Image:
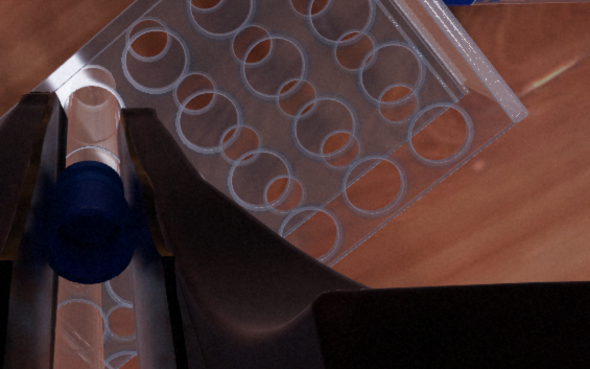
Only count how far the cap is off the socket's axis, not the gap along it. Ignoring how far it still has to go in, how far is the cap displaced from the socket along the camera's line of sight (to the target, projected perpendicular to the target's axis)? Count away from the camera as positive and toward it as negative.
-3.1 mm

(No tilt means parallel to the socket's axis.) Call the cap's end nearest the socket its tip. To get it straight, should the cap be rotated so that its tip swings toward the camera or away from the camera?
Away from the camera
